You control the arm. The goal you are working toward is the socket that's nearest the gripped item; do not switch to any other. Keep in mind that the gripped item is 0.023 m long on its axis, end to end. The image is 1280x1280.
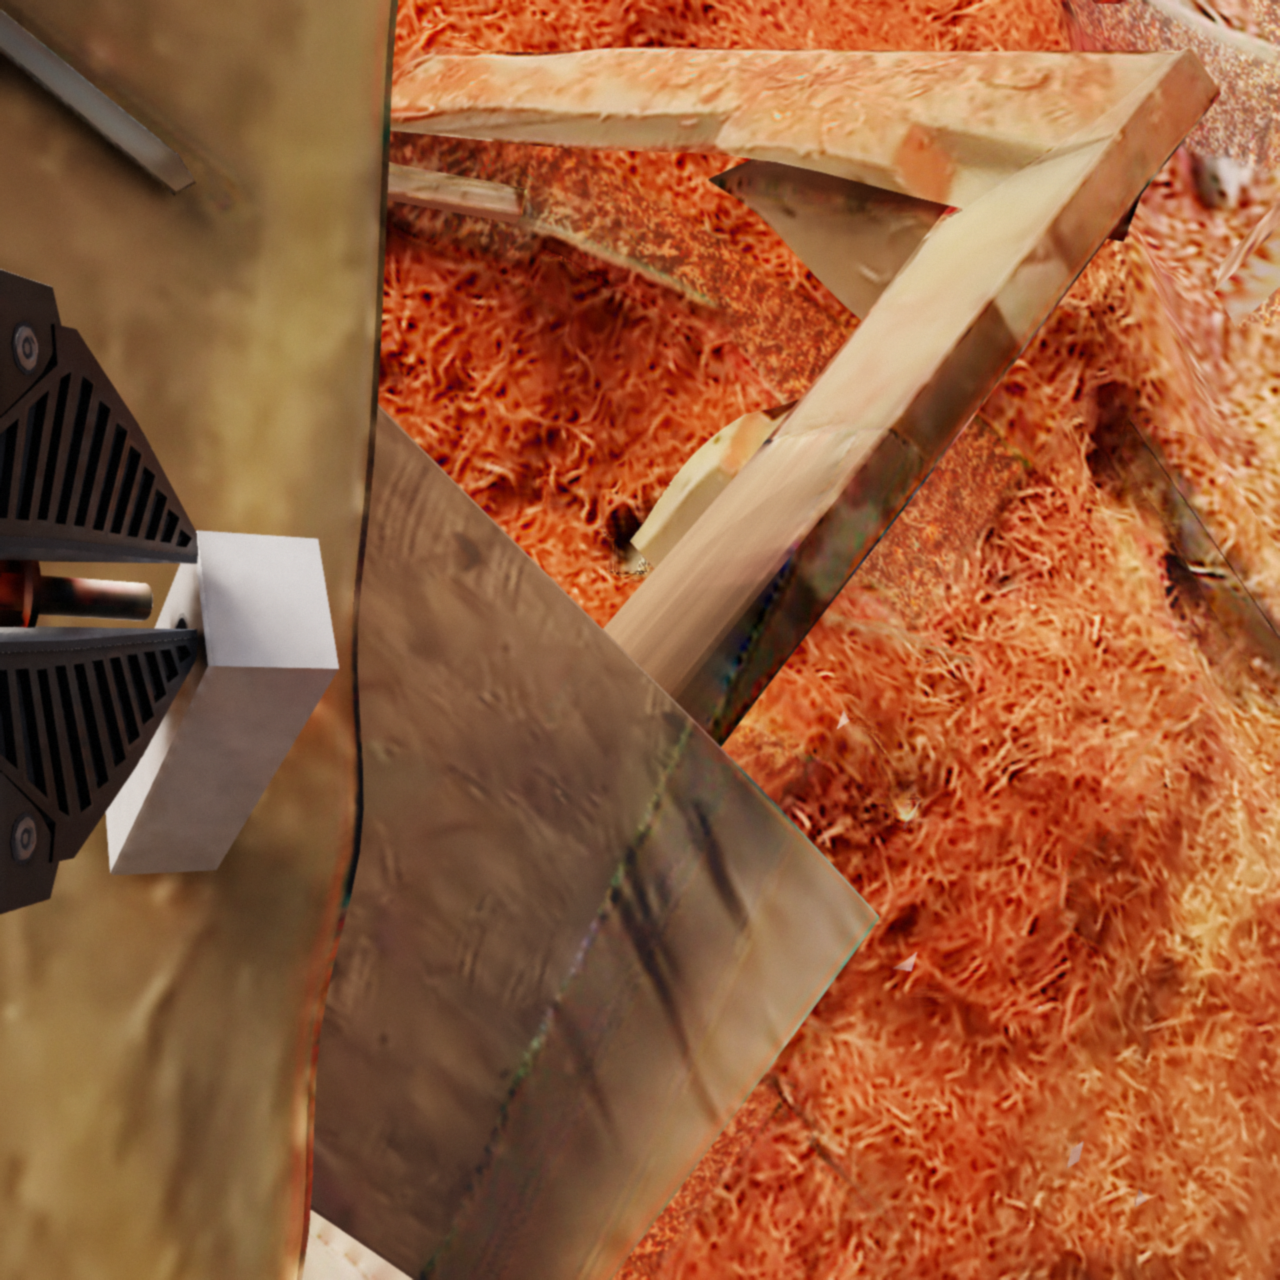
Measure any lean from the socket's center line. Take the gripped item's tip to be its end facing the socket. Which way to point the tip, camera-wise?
Toward the camera.
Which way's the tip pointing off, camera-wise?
Away from the camera.
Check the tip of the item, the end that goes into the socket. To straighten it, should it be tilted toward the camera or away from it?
Toward the camera
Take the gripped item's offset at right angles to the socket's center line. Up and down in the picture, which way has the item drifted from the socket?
Up
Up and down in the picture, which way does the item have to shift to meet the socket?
Down
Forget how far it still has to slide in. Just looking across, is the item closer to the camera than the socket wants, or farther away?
farther away
